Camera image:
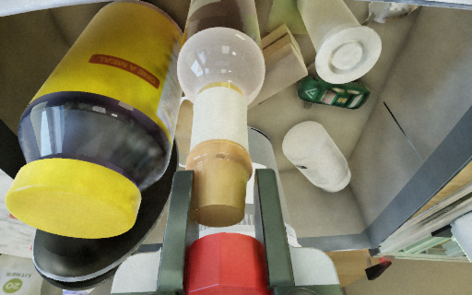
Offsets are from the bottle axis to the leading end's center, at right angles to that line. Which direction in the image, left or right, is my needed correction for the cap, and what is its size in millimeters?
Left, 3 mm

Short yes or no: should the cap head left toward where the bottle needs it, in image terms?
Yes

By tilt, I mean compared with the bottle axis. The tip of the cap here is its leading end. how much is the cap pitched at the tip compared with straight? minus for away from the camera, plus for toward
-8°

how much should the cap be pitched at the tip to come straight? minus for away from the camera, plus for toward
+8°
